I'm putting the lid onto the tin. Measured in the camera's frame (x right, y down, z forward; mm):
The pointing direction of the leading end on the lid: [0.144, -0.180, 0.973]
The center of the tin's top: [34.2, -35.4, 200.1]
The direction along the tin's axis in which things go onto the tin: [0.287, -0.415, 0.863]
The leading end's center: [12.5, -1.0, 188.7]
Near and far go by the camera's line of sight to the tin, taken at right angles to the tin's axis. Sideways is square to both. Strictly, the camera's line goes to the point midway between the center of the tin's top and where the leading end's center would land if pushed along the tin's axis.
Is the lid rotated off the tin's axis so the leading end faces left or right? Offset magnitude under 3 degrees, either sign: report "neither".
neither
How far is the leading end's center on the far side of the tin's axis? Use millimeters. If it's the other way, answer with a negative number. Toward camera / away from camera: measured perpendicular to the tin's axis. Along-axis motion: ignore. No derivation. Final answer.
29.3
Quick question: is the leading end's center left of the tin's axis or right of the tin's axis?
Left
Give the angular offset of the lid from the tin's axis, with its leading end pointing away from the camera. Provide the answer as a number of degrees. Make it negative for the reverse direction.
17
